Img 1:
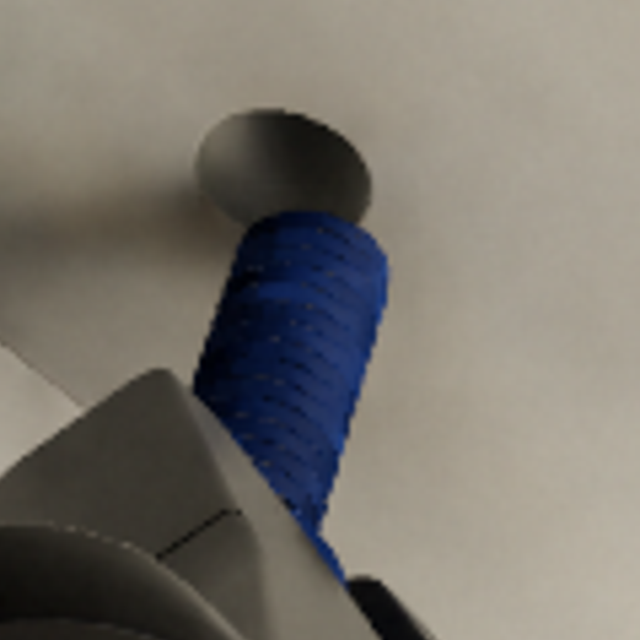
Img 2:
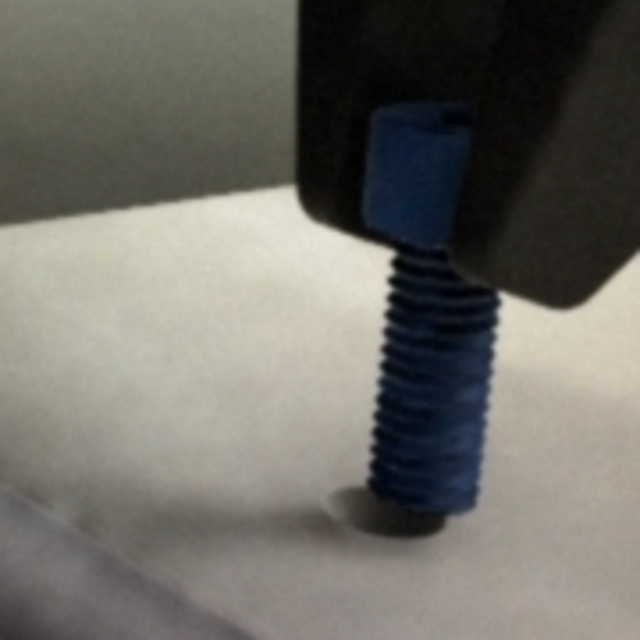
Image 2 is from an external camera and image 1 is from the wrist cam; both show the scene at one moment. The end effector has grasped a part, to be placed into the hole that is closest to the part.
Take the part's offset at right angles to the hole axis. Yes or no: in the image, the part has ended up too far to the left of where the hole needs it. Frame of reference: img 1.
No
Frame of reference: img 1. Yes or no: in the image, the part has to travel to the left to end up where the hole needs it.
Yes
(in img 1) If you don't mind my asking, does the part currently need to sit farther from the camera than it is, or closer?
closer
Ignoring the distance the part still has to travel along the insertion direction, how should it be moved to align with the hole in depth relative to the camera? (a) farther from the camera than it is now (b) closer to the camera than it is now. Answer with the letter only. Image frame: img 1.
b
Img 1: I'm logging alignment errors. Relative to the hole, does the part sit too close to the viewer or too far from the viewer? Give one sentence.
It sits too far from the viewer.
